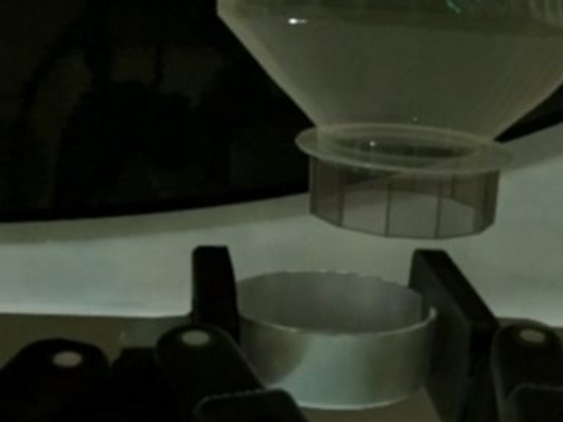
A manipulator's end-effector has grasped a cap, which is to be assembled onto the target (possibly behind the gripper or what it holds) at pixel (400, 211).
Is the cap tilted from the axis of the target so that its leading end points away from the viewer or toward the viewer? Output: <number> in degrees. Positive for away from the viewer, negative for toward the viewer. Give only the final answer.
4
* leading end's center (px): x=330, y=299
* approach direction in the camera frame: [-0.01, -0.94, -0.34]
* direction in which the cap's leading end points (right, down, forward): [0.01, -0.96, -0.28]
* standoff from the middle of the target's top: 17 mm
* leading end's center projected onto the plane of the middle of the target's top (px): x=335, y=210
